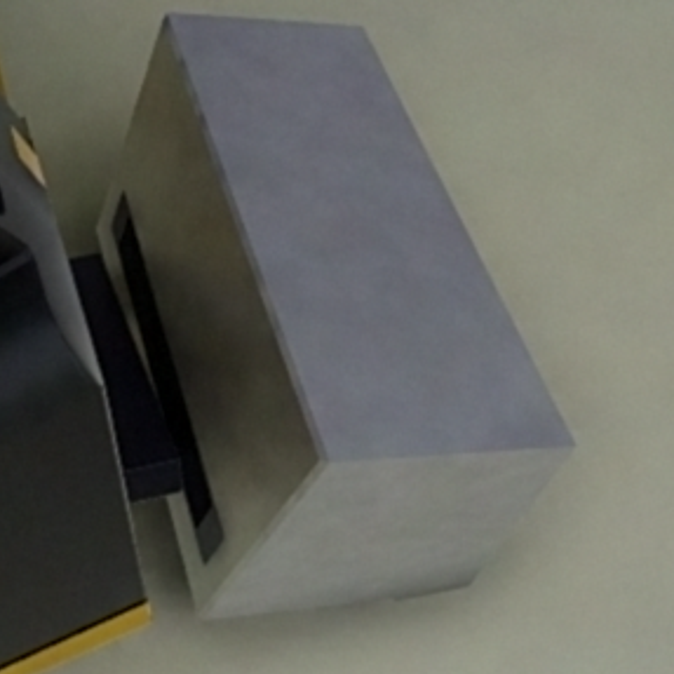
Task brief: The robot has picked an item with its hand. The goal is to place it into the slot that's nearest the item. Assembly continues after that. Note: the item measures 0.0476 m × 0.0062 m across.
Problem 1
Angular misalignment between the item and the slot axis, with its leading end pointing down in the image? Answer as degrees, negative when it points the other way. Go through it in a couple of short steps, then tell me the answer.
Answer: Leading end at x=138, y=358
10 mm back along its center line: x=67, y=373
If it were straight, that would be at x=68, y=360
The difference has a component of 12.9 px down in the image
At about 7.37 px/mm, that's 12.9 / 7.37 = 1.8 mm
Its tail end leans asin(1.8 / 10) = 10° that way, so its leading end points up in the image
Final answer: -10

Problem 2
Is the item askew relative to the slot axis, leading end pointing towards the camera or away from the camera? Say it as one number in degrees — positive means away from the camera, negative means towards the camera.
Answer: -12

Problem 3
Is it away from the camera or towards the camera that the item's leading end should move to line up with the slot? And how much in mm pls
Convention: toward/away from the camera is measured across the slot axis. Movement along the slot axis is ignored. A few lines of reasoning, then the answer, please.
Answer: Leading end at x=138, y=358, slot at x=160, y=362
Gap along the axis ≈ 2.9 mm
Pushed straight in, it lands at x=158, y=357
Its miss has a component of 2.2 px away from the camera
Scale that way ≈ 2.56 px/mm
Offset = 2.2 / 2.56 = 0.9 mm
Final answer: 0.9 mm towards

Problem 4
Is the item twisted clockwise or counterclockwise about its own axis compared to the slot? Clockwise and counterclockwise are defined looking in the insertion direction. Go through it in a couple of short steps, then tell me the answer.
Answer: Across its leading end, its midline runs from x=136, y=340 to x=140, y=375
Matched to the slot, that would run from x=138, y=345 to x=138, y=370
So it's rolled about 18° counterclockwise
Final answer: Counterclockwise

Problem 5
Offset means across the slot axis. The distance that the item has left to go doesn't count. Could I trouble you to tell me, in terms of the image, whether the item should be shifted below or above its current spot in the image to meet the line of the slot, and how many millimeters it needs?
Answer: Below, 0.6 mm

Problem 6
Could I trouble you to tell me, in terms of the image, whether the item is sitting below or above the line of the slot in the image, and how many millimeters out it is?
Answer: Above, 0.6 mm

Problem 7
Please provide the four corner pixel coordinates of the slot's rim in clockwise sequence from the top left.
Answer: x=129, y=214, x=213, y=505, x=196, y=530, x=118, y=247

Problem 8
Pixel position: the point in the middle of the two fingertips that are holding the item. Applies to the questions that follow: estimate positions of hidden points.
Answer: x=44, y=384

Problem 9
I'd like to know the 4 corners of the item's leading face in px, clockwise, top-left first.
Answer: x=101, y=249, x=182, y=458, x=184, y=494, x=105, y=283

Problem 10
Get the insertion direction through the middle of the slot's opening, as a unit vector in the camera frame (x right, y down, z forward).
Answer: [0.96, -0.05, 0.28]

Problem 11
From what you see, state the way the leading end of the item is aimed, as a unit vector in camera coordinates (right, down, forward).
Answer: [0.98, -0.21, 0.06]
